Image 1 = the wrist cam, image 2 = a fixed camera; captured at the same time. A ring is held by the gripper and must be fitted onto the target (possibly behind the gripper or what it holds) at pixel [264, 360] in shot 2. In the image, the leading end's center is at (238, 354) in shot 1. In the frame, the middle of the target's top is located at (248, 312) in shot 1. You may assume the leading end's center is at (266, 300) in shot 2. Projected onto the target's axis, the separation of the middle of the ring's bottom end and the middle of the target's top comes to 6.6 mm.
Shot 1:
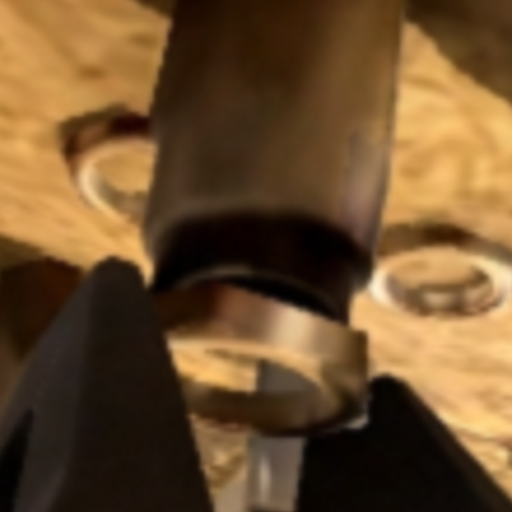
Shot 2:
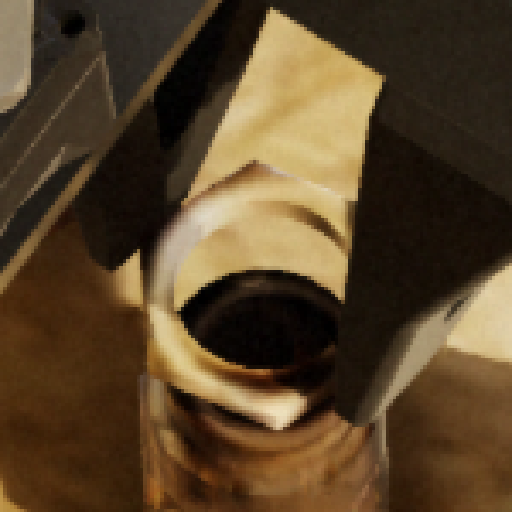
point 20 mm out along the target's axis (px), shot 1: (217, 498)
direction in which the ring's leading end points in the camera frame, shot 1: [0.15, -0.89, 0.42]
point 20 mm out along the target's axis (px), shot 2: (264, 278)
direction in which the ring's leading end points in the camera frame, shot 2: [-0.01, 0.41, 0.91]
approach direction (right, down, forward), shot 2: [-0.03, 0.42, 0.91]
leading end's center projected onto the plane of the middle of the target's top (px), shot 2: (265, 326)
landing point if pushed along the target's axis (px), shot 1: (248, 294)

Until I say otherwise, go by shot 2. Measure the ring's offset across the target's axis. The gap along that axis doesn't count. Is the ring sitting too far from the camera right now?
Yes

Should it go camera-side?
Yes.

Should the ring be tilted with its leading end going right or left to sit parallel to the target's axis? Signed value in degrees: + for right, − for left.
-1

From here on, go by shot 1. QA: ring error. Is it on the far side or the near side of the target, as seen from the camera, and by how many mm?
Near side, 3.8 mm

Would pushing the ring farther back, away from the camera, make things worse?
No
